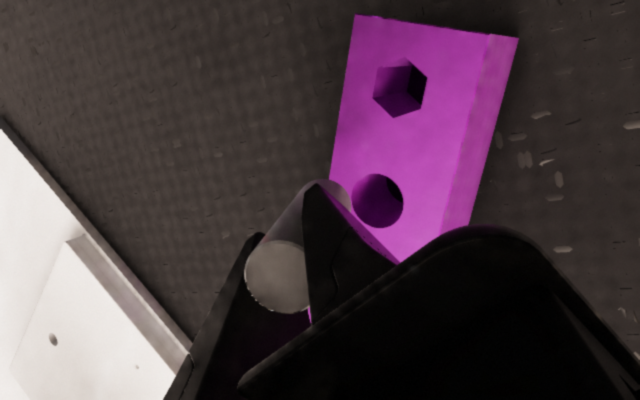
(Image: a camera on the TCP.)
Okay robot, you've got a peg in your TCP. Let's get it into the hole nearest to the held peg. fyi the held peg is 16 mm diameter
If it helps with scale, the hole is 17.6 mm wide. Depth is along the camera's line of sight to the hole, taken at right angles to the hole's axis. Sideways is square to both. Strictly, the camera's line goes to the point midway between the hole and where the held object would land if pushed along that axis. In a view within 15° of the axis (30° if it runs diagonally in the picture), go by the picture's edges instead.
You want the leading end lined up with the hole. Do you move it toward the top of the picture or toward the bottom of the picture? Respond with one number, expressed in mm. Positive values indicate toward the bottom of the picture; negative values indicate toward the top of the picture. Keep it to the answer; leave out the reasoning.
6.8
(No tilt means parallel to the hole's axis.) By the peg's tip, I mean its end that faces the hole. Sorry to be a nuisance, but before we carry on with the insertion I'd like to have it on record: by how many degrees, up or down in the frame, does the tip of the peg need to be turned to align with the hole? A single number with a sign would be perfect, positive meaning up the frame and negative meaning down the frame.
-11.4°
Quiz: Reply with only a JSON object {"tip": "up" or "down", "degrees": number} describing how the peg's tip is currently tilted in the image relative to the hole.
{"tip": "up", "degrees": 11.4}
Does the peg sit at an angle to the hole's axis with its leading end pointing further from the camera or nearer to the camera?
Further
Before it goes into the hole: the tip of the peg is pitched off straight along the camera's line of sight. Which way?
Away from the lens
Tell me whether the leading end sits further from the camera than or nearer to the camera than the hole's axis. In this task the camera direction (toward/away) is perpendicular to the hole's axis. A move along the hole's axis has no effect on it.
Further
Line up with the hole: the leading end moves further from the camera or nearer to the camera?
Nearer
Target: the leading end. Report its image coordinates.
[324, 205]
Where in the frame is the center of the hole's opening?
[376, 201]
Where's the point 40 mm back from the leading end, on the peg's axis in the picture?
[292, 260]
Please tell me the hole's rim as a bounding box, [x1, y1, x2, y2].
[351, 173, 403, 228]
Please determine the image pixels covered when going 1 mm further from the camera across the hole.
2.9
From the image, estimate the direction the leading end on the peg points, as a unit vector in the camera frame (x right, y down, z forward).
[0.18, -0.29, 0.94]
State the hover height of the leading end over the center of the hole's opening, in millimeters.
17.6 mm
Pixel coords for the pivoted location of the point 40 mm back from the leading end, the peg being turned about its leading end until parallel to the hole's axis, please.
[237, 250]
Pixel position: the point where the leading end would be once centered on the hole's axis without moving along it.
[352, 216]
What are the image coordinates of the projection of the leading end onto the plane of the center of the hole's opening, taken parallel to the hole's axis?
[350, 191]
